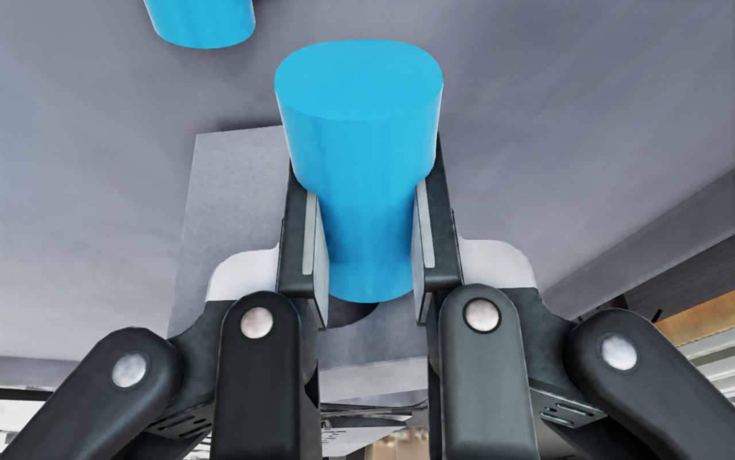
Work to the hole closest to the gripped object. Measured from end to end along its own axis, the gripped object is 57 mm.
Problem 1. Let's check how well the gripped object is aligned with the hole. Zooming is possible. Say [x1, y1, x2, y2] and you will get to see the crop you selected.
[150, 20, 590, 460]
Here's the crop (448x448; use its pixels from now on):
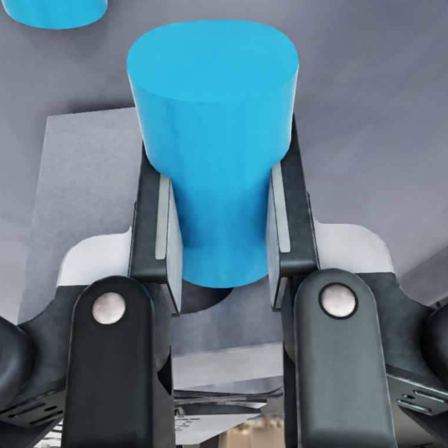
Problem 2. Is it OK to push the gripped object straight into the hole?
No. Swing the gripped object's back end 2° to the left and 4° toward the viewer, pivoting on its leading end. Shift the gripped object 12 mm to the left. Then guide it straight in.
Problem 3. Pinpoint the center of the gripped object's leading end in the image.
(223, 247)
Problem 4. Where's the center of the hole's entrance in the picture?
(183, 273)
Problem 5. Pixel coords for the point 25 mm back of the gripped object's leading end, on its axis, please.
(223, 186)
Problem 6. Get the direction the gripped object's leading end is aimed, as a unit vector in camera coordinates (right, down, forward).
[0.01, 0.61, 0.79]
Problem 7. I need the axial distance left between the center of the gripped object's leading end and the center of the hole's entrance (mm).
12
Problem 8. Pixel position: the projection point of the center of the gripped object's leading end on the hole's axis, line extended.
(178, 253)
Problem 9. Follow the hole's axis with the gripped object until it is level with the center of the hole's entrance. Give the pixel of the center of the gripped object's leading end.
(224, 267)
